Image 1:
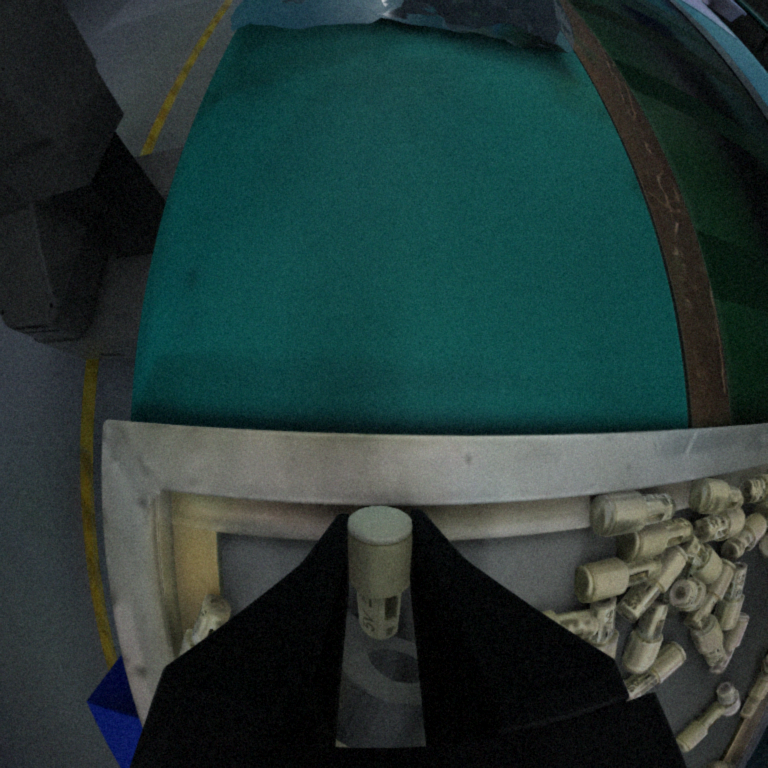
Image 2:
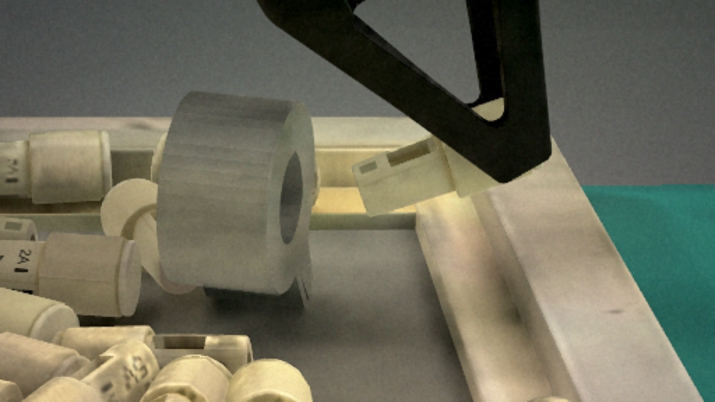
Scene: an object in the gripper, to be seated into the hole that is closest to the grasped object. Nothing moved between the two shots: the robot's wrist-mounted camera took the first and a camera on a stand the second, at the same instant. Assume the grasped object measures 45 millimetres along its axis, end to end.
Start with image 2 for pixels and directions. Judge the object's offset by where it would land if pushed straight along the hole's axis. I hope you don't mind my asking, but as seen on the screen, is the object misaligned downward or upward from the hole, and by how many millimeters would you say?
Upward, 3.2 mm
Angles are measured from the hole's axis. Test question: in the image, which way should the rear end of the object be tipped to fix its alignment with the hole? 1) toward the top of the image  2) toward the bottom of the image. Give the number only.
2
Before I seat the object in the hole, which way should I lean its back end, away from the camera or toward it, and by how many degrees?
Toward the camera, by 11 degrees.
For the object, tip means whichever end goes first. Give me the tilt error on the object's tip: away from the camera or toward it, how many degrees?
Toward the camera, 11°
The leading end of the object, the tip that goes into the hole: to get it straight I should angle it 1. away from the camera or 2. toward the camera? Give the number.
1
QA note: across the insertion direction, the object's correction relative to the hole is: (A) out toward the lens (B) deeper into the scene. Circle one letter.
A
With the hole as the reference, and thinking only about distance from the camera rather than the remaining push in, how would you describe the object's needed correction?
Closer to the camera
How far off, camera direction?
11.6 mm too far from the camera.
